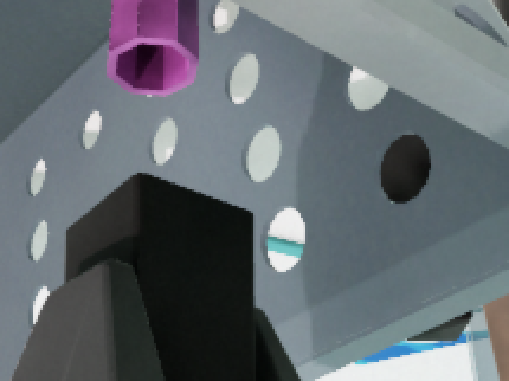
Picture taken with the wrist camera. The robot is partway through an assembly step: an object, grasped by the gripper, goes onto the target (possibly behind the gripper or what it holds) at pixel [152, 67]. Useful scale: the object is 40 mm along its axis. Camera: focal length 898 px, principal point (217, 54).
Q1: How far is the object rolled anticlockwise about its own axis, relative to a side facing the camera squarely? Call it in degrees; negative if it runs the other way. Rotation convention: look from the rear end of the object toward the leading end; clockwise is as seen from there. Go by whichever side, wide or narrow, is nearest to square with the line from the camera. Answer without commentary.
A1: -34

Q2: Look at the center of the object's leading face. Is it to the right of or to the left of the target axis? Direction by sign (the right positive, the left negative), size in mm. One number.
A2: 1.7

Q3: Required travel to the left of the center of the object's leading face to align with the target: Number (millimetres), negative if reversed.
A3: 1.7

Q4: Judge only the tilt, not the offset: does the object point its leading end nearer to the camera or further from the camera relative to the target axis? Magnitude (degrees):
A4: 0°
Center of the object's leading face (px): (158, 223)
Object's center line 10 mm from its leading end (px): (158, 291)
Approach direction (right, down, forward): [-0.02, -0.76, 0.65]
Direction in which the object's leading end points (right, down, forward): [-0.04, -0.76, 0.64]
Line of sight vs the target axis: 51°
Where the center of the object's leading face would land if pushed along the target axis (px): (162, 68)
